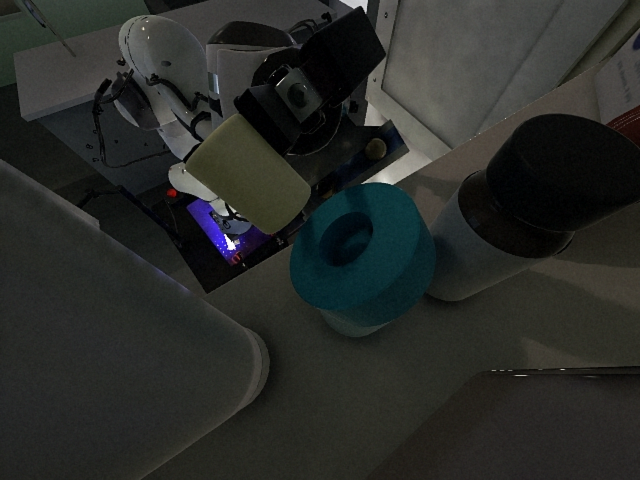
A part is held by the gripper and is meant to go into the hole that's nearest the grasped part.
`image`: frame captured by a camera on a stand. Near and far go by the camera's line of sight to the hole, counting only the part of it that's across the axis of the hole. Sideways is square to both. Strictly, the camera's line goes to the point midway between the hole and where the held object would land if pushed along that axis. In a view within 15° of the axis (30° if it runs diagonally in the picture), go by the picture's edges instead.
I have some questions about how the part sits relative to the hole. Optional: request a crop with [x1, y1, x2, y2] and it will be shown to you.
[170, 50, 460, 340]
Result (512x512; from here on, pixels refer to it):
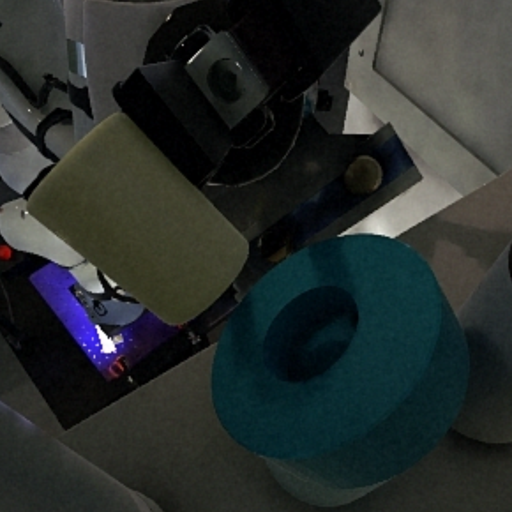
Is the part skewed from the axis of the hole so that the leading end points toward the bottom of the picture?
Yes
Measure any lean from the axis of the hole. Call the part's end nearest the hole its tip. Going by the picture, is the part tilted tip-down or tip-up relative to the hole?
tip-down
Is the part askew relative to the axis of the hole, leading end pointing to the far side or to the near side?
Near side
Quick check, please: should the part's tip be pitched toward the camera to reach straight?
No
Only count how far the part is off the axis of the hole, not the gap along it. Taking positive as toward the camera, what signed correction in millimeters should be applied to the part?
+4.9 mm
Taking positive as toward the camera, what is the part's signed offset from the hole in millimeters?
-4.9 mm
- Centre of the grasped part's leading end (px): [208, 284]
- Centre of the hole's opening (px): [307, 331]
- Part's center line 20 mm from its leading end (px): [138, 215]
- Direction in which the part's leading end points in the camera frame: [0.63, 0.62, 0.46]
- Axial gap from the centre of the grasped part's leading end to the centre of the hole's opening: 26.8 mm
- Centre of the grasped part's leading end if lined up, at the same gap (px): [242, 265]
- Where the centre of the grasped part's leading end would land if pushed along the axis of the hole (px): [276, 345]
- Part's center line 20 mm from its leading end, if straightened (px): [139, 221]
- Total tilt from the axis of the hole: 12°
